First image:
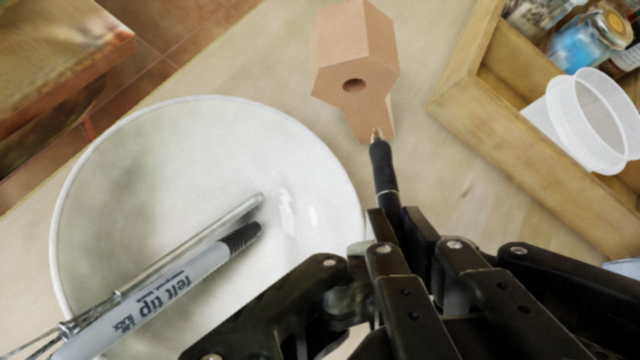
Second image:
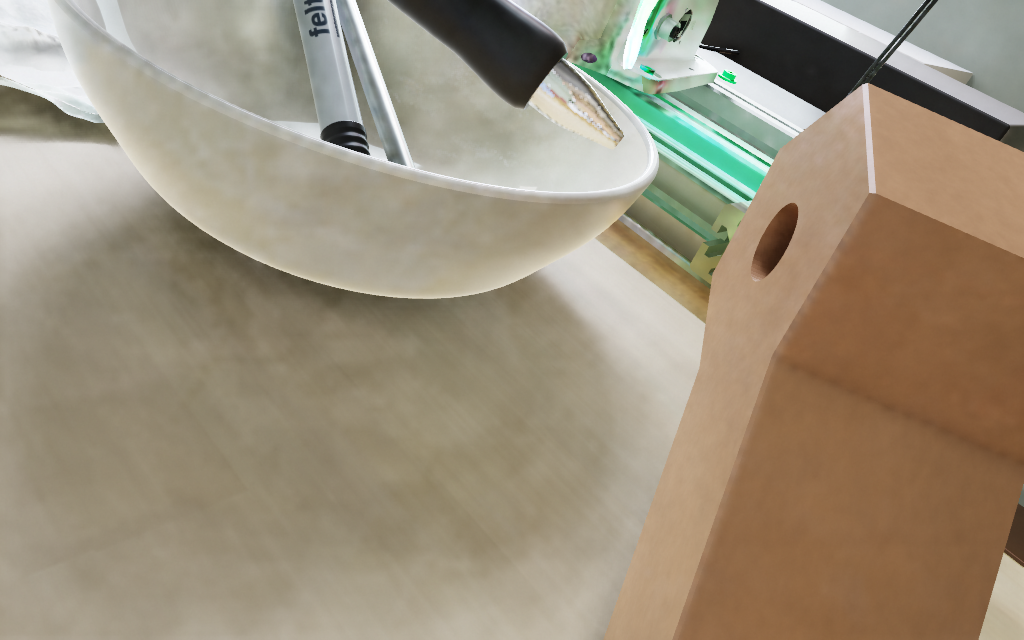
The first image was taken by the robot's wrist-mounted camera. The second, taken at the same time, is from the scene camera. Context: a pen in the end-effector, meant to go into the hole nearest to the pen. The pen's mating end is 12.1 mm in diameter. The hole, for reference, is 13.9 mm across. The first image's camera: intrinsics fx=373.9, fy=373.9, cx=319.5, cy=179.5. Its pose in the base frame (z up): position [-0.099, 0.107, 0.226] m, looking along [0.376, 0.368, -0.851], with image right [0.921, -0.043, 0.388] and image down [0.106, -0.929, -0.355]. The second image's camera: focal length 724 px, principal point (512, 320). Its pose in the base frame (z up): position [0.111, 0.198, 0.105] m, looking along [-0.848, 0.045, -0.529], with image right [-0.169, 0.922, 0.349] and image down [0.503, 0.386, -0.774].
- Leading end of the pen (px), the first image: (375, 128)
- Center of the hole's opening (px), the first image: (354, 85)
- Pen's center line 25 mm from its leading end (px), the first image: (381, 162)
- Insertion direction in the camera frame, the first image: [-0.04, -0.93, 0.37]
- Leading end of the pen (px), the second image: (618, 142)
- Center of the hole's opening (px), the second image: (773, 242)
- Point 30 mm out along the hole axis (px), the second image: (606, 170)
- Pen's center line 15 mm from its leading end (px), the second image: (540, 77)
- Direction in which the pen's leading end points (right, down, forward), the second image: [0.78, 0.63, 0.08]
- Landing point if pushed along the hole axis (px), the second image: (805, 223)
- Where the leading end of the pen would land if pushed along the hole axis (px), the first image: (370, 81)
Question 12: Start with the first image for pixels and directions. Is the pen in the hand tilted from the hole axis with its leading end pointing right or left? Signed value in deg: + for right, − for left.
-2
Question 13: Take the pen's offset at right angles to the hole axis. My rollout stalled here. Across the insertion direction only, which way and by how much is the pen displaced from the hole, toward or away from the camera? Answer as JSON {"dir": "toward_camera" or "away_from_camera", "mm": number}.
{"dir": "toward_camera", "mm": 2.1}
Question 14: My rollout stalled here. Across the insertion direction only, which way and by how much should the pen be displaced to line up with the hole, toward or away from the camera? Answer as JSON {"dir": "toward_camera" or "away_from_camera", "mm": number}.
{"dir": "away_from_camera", "mm": 2.1}
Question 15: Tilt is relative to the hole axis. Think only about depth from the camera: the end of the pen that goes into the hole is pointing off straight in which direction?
Away from the camera
